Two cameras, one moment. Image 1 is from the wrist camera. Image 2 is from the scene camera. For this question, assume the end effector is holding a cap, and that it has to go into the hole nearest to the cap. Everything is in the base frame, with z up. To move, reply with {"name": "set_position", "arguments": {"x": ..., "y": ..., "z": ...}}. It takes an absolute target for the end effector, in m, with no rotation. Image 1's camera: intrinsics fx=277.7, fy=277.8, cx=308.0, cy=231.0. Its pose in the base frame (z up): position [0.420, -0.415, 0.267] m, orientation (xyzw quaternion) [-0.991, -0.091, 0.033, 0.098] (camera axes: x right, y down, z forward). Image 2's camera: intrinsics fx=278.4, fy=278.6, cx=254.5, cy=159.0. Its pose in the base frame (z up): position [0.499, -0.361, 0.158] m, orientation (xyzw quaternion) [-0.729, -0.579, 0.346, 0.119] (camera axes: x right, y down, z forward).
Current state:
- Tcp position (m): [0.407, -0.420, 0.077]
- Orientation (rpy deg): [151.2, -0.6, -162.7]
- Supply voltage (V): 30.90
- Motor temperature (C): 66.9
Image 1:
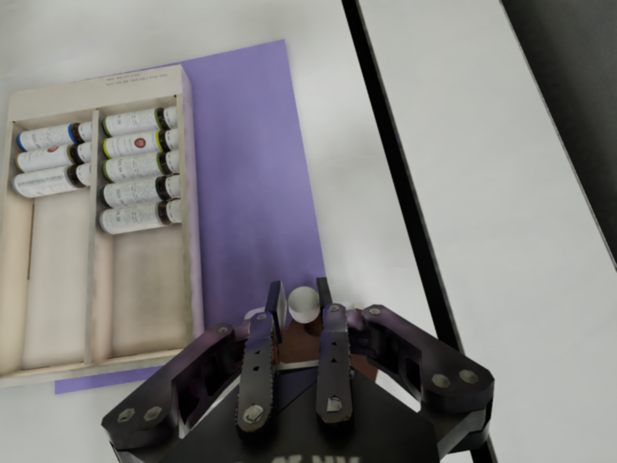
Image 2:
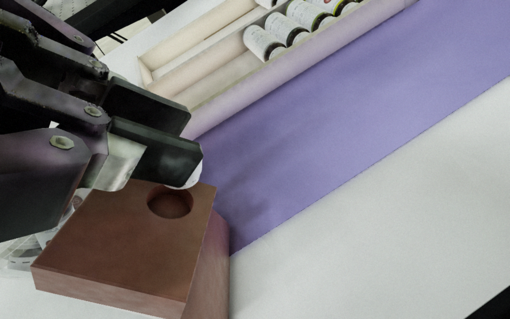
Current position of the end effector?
[0.407, -0.420, 0.077]

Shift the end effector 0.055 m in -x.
{"name": "set_position", "arguments": {"x": 0.352, "y": -0.420, "z": 0.077}}

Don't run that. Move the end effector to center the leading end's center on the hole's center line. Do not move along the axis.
{"name": "set_position", "arguments": {"x": 0.416, "y": -0.420, "z": 0.080}}
